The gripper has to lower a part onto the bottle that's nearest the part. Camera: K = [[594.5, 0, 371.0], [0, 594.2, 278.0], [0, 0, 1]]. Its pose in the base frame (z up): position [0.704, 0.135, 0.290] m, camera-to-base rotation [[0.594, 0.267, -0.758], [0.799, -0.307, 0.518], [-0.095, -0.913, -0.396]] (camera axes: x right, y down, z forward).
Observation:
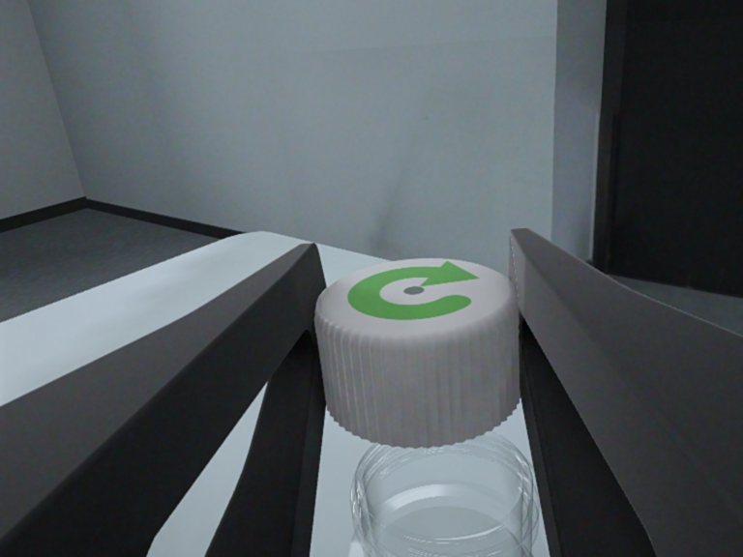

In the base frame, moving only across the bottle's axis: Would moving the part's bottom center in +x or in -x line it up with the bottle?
+x
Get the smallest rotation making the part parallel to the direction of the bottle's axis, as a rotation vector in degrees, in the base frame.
[1, 2, 0]
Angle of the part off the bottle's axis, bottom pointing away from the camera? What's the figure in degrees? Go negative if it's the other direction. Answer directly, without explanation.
-2
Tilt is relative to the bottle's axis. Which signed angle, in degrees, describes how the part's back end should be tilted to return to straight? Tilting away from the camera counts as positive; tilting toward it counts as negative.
-2°
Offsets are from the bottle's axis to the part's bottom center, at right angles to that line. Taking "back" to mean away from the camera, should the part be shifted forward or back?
forward
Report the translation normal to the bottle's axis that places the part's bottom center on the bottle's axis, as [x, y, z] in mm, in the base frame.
[8.1, -3.8, 0.0]
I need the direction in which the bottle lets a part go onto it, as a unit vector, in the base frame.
[0.00, 0.00, -1.00]
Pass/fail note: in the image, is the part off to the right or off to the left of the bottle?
Off to the left
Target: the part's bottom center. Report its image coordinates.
(421, 386)
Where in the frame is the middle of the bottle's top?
(441, 472)
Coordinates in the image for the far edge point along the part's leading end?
(419, 341)
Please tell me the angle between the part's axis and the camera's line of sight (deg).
58°
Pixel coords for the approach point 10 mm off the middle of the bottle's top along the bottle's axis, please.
(438, 420)
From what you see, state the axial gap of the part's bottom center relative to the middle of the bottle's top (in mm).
10.2 mm
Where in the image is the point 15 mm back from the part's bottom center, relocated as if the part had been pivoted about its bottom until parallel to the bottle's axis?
(415, 303)
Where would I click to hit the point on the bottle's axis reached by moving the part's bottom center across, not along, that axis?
(438, 419)
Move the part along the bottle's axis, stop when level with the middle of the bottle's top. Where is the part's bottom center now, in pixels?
(425, 437)
